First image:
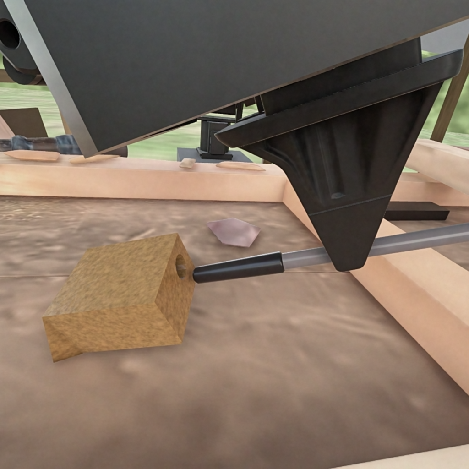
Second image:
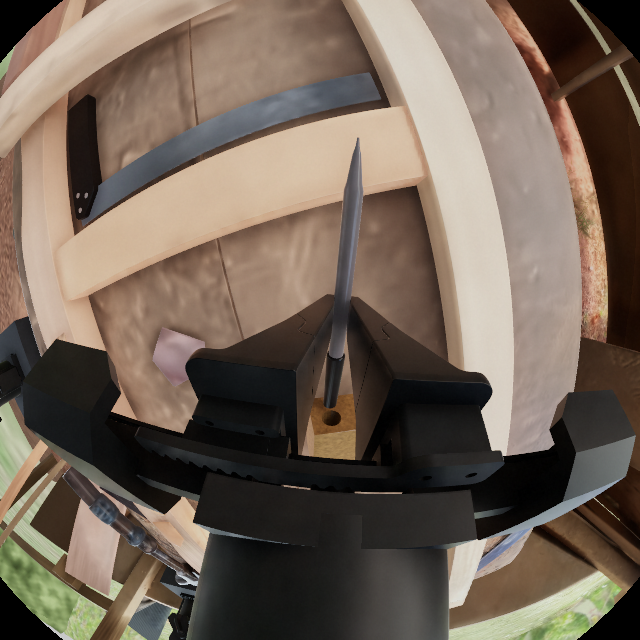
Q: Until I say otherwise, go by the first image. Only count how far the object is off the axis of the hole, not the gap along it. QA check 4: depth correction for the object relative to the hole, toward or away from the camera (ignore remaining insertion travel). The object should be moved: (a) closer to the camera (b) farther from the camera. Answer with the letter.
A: a
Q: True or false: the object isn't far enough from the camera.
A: False
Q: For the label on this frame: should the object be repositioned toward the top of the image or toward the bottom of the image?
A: Top
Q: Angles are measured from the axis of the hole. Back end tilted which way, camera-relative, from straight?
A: Toward the camera.
